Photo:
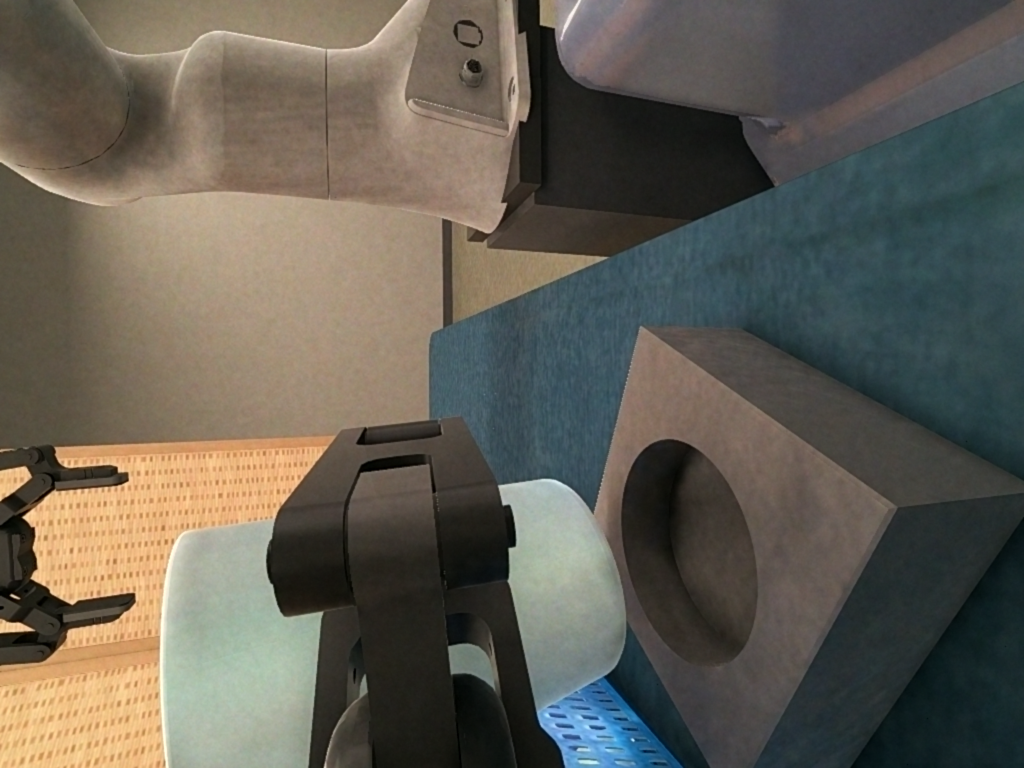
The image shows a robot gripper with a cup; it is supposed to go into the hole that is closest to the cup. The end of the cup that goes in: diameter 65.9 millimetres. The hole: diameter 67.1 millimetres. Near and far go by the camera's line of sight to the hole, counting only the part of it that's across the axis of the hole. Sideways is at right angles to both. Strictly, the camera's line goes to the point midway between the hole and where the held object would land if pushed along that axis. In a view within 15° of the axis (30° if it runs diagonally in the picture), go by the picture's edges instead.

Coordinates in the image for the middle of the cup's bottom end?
(574, 570)
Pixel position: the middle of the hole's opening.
(676, 547)
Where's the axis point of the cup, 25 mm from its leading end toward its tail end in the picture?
(506, 591)
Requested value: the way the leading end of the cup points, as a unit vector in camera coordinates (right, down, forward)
[0.91, -0.14, 0.40]
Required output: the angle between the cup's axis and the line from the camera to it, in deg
65
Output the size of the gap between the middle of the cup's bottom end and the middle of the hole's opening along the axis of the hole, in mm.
24.9
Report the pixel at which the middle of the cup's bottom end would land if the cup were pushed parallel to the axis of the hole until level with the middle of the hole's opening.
(638, 561)
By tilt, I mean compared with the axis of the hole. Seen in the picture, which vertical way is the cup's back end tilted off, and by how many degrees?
Down, 9°
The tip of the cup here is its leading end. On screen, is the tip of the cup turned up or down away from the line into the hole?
up
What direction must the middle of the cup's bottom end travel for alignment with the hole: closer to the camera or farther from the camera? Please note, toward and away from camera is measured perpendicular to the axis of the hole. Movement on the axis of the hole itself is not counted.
closer
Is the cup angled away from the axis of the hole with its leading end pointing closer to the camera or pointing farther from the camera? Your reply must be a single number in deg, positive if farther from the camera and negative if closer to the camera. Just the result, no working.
+3
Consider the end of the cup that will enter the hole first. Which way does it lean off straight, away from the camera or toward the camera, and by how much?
Away from the camera, 3°
